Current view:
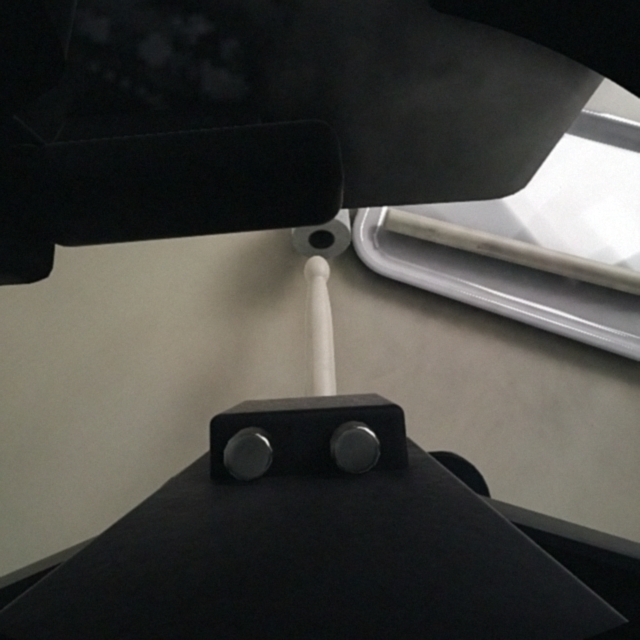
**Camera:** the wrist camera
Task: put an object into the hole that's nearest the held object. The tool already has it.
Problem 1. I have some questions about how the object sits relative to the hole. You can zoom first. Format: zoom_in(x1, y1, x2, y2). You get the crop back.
zoom_in(280, 220, 400, 340)
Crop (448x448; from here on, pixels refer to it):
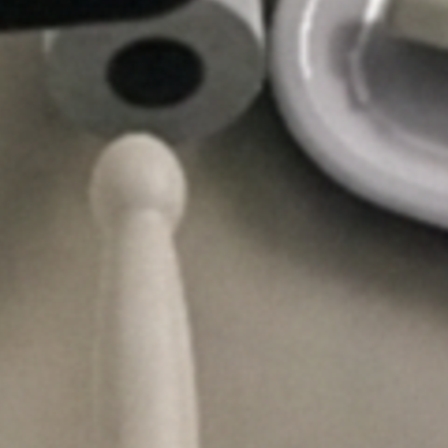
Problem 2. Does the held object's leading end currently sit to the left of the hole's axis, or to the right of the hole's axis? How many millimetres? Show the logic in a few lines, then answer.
Leading end at (136, 143), hole at (155, 74)
Gap along the axis ≈ 14.5 mm
Pushed straight in, it lands at (133, 75)
Its miss has a component of 21.9 px left
Scale that way ≈ 6.12 px/mm
Offset = 21.9 / 6.12 = 3.6 mm
=> left, 3.6 mm
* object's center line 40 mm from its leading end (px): (143, 362)
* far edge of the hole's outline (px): (156, 106)
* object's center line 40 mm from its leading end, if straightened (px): (144, 361)
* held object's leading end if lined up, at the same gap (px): (159, 141)
